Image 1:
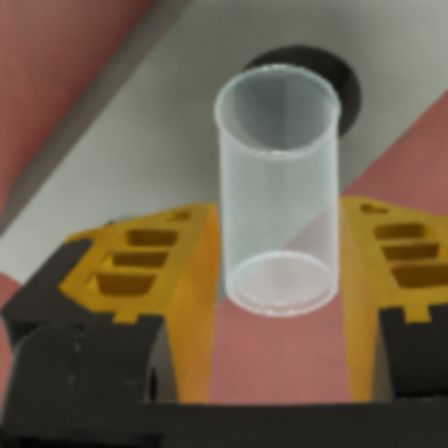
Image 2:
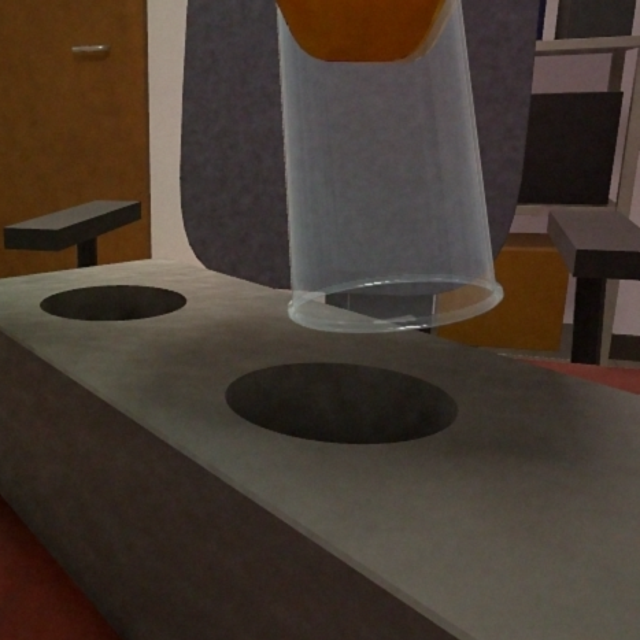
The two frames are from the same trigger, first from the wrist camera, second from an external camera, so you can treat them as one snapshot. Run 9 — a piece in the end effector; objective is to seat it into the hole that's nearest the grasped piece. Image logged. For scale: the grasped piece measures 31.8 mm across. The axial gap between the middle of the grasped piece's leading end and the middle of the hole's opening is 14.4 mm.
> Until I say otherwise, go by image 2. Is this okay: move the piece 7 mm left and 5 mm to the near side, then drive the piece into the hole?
Not yet. Swing the piece's tail end 8° right, pivoting on its leading end. Then make that move, and guide it straight in.
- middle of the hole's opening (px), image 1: (297, 101)
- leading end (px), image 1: (277, 111)
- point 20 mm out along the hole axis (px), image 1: (298, 144)
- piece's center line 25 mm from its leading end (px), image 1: (279, 182)
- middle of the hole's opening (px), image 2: (337, 397)
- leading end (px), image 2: (390, 305)
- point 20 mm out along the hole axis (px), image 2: (343, 274)
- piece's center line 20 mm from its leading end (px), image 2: (379, 177)
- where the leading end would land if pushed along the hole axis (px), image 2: (385, 391)
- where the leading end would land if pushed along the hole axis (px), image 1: (277, 81)

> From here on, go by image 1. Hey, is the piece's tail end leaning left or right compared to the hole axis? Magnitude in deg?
right, 1°

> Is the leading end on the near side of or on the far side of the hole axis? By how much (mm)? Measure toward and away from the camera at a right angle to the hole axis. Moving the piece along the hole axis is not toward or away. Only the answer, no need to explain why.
near side, 7 mm

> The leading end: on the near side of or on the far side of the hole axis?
near side
